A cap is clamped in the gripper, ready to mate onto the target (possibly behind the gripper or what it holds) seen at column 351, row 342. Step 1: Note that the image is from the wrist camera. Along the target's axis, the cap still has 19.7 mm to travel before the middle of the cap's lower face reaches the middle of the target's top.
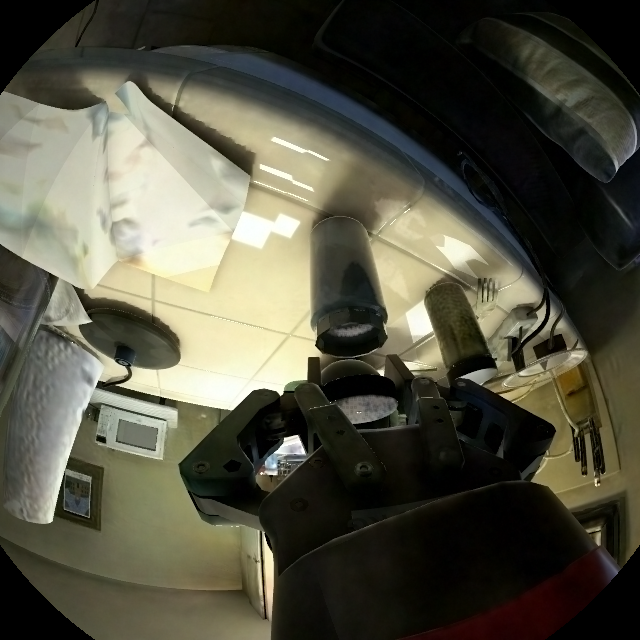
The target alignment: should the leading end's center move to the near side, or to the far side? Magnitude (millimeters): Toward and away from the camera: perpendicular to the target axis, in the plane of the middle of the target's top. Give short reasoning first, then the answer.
Leading end at (357, 392), target at (351, 342)
Gap along the axis ≈ 19.7 mm
Pushed straight on, it lands at (353, 361)
Its miss has a component of 19.1 px to the far side
Scale that way ≈ 0.78 px/mm
Offset = 19.1 / 0.78 = 24.5 mm
=> Near side, 24.5 mm

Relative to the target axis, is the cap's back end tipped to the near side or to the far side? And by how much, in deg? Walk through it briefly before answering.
If it were straight, the cap would be seen about 72° from end-on
It's seen about 66° from end-on
Its back end leans 72 - 66 = 6° to the near side, so its leading end points to the far side
=> Near side, 6 degrees

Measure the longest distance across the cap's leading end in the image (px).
77 px

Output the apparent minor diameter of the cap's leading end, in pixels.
31 px

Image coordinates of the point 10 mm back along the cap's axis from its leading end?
(358, 408)

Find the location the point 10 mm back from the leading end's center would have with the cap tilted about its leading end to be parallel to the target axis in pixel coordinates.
(358, 408)

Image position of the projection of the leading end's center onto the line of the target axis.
(355, 377)
